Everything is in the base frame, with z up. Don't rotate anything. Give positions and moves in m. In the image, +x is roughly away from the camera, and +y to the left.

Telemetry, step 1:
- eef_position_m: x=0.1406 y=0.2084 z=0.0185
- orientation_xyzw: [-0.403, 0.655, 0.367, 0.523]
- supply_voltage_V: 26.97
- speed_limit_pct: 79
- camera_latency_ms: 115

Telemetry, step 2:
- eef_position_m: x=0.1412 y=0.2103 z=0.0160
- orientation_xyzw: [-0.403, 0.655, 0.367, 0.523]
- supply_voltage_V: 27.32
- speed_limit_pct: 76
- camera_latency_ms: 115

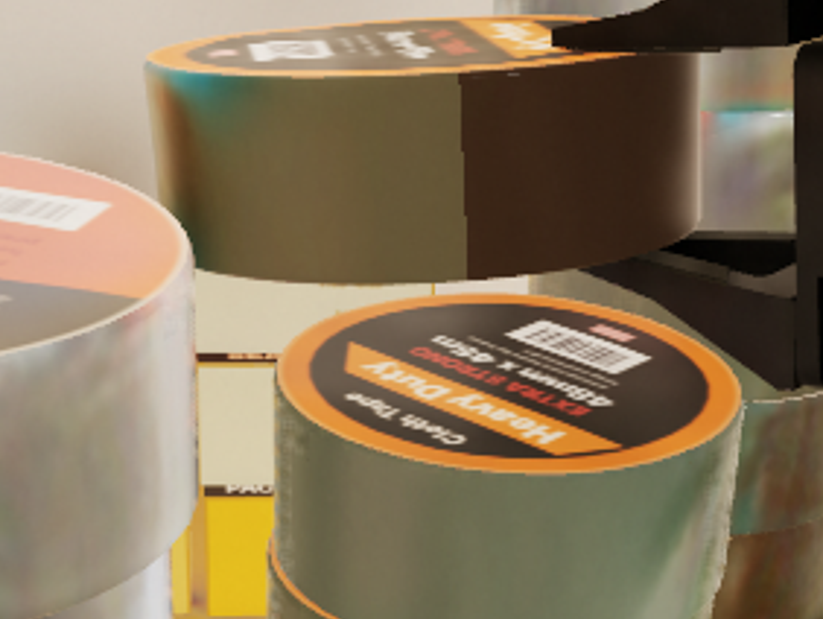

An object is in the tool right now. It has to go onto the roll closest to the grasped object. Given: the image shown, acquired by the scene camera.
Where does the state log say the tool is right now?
x=0.1412 y=0.2103 z=0.0160
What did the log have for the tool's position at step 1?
x=0.1406 y=0.2084 z=0.0185
